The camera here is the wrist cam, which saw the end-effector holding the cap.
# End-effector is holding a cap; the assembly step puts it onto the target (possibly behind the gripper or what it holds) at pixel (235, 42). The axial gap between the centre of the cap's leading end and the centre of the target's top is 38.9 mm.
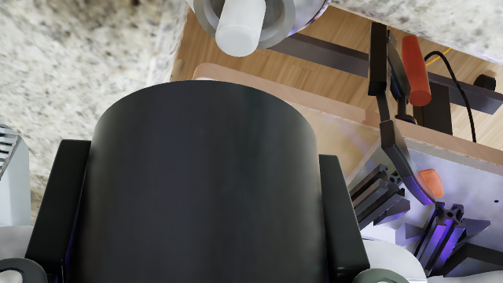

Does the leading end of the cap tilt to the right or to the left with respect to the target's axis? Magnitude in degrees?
Left, 9.6 degrees
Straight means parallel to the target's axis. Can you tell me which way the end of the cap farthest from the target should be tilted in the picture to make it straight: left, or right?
Left
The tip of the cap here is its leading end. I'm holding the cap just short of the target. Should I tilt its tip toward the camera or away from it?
Away from the camera.
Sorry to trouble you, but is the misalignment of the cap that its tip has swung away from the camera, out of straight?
No
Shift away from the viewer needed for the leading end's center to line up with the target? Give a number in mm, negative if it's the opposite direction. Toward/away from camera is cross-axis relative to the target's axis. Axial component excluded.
-0.1
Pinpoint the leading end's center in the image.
(206, 152)
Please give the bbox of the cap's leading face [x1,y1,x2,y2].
[93, 78, 316, 207]
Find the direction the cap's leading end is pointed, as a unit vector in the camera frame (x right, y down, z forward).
[0.00, -0.81, 0.58]
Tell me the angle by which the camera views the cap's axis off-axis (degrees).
55.6 degrees
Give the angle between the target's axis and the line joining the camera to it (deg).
42.0 degrees
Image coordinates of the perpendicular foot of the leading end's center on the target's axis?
(207, 152)
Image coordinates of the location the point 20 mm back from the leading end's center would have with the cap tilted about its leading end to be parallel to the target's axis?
(187, 226)
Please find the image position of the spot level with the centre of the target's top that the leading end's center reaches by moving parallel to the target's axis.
(235, 42)
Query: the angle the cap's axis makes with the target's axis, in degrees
9.8 degrees
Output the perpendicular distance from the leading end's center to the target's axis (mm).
0.2 mm
